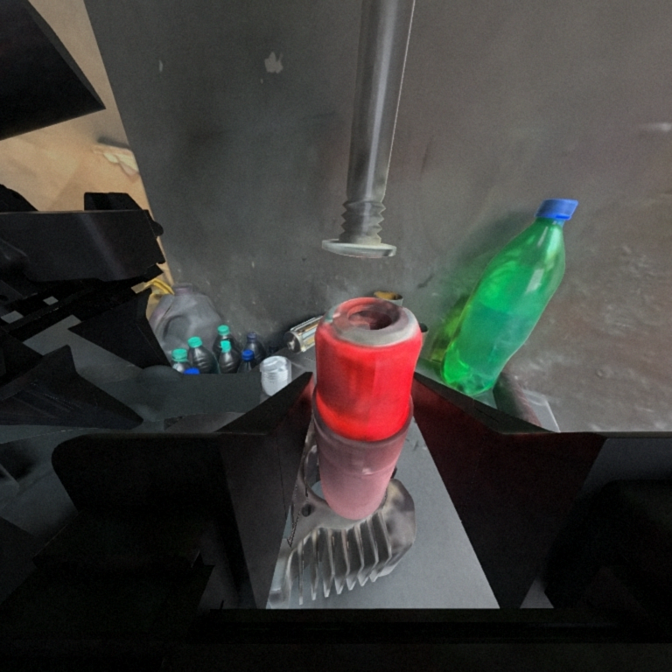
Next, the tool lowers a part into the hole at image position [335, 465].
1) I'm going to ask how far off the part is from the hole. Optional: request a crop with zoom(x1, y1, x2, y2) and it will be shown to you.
zoom(170, 170, 550, 550)
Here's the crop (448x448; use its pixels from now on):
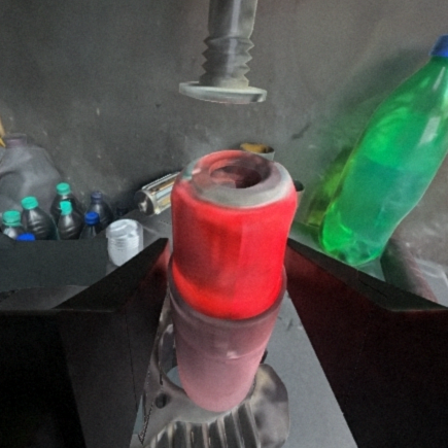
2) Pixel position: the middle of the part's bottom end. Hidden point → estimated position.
(215, 364)
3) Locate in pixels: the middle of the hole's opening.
(195, 348)
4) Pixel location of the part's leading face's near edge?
(208, 410)
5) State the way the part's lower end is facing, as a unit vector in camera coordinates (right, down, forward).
[0.00, 0.81, 0.59]
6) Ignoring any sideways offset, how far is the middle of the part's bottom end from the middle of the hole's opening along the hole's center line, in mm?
4.5 mm
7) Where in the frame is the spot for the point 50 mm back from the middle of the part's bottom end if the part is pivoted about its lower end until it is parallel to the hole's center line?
(227, 316)
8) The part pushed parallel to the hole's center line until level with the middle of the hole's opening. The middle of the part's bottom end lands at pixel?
(214, 367)
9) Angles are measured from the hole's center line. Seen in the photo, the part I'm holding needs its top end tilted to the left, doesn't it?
No
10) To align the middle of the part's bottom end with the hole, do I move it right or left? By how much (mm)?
left, 14.7 mm
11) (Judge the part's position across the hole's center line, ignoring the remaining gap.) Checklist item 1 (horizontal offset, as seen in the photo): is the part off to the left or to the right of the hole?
Right
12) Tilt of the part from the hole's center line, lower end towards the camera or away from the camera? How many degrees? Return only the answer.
away, 6 degrees
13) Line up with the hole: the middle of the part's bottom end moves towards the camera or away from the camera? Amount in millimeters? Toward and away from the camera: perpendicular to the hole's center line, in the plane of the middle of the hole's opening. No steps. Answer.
away, 8.0 mm
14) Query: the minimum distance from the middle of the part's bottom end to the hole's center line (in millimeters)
16.7 mm
